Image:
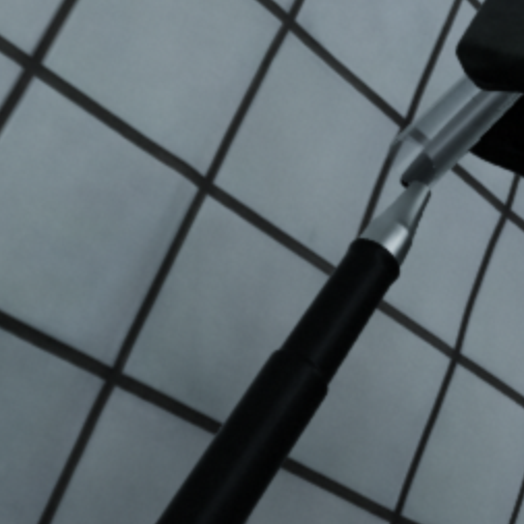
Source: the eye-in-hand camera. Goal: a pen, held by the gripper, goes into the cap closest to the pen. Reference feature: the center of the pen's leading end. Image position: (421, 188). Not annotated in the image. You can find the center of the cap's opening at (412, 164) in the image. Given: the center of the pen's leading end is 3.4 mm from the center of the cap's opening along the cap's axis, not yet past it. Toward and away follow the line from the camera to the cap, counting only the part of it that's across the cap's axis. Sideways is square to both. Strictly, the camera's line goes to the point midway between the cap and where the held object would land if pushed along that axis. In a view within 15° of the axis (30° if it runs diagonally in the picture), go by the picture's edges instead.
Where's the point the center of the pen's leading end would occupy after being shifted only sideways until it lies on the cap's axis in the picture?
(400, 176)

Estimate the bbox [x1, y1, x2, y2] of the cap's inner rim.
[390, 141, 435, 188]

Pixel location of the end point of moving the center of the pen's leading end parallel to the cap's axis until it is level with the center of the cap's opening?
(433, 175)

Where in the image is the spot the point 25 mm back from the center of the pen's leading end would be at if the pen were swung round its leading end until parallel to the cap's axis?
(322, 290)

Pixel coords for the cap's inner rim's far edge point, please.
(400, 176)

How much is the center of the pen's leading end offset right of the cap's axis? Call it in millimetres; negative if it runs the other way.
3.7

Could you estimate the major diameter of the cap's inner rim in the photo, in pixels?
56 px

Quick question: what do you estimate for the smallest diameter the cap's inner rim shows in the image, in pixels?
33 px
